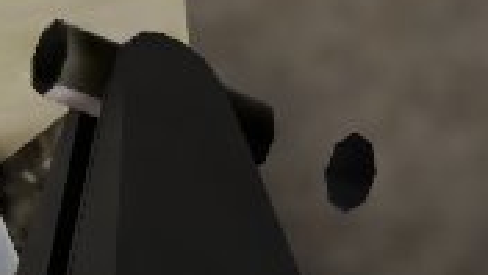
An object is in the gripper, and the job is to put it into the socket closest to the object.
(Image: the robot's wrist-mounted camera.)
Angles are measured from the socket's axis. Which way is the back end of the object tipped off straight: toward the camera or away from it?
The back end is tipped away from the camera.

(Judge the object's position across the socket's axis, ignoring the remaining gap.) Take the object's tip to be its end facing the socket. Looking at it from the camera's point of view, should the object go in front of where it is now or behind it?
behind
